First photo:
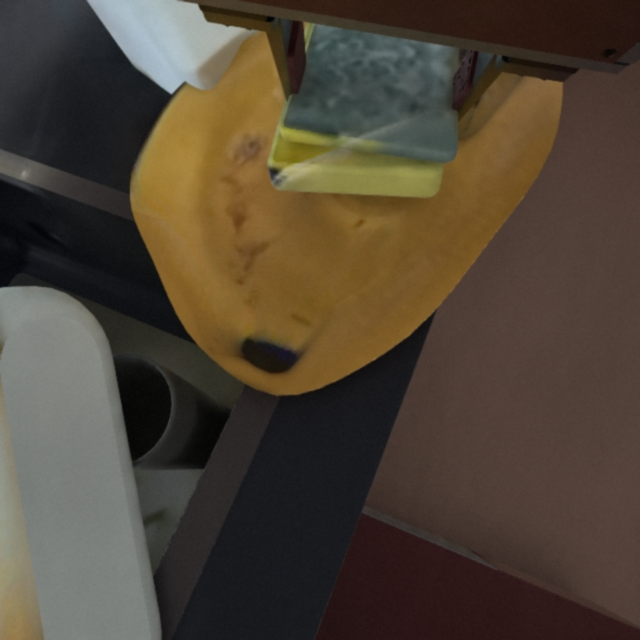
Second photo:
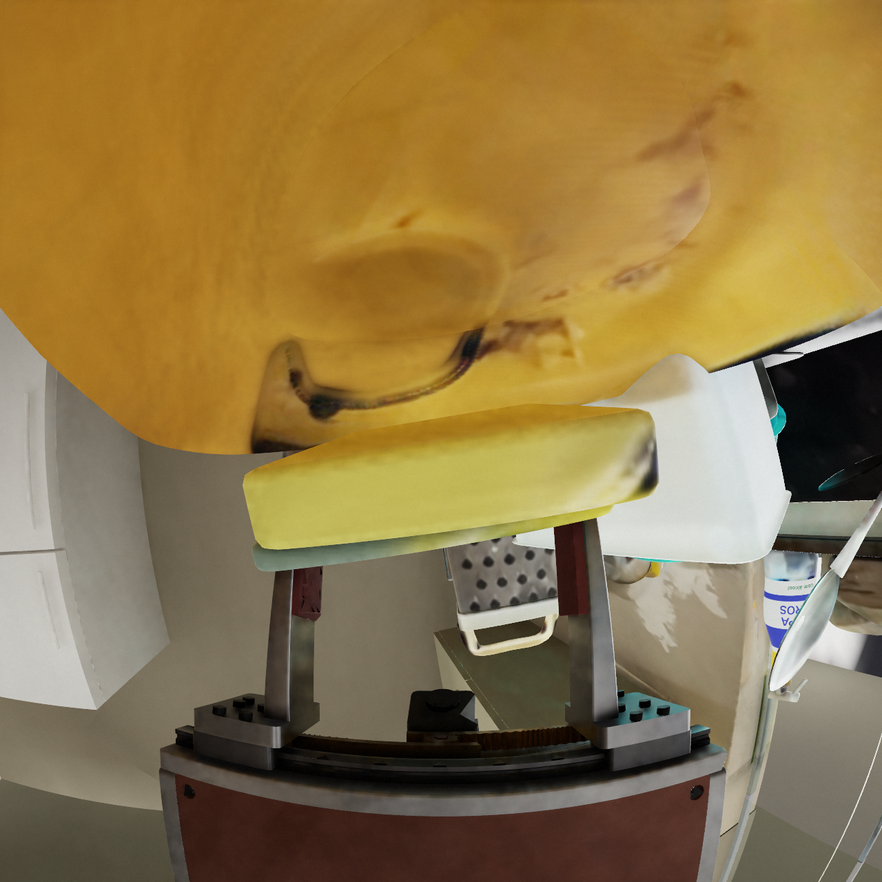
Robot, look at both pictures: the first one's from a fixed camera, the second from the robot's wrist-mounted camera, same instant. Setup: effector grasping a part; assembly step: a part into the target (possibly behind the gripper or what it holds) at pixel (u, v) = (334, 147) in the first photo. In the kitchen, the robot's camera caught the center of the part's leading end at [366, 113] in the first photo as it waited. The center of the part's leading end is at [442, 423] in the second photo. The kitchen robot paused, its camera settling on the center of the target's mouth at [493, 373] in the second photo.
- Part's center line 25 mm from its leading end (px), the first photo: [367, 70]
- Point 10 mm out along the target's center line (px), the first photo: [333, 134]
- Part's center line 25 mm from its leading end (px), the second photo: [455, 501]
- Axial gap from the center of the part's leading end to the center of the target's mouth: 10 mm
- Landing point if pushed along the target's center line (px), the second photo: [438, 391]
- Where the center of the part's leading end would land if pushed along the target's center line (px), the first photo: [366, 127]
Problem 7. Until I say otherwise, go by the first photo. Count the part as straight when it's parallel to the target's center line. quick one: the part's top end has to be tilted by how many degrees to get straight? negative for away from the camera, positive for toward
+9°
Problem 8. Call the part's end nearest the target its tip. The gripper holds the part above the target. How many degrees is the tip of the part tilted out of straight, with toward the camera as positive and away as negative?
+9°
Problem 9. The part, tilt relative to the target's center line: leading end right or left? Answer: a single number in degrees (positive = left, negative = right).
+1
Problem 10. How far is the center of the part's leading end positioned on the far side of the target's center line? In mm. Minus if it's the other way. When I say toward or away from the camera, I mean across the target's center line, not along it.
+13
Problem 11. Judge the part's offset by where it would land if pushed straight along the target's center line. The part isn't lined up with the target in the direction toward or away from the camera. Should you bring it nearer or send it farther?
Nearer
